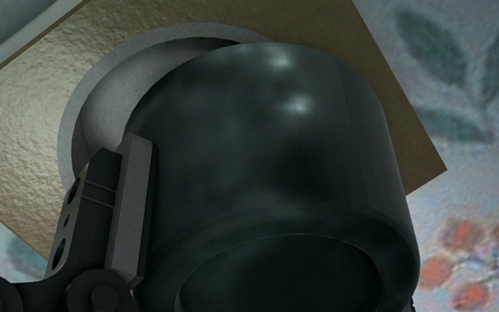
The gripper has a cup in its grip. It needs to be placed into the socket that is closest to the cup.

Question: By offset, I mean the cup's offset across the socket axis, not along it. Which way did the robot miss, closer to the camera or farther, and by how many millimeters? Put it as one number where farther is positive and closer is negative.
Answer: -2.8 mm
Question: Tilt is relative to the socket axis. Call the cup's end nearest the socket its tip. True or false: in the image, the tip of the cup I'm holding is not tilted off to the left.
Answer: True
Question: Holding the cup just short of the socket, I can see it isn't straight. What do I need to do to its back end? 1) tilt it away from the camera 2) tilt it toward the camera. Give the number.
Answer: 2
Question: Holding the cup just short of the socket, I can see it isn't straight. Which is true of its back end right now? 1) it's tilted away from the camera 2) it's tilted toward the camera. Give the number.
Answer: 1
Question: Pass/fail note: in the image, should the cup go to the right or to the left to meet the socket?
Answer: To the left
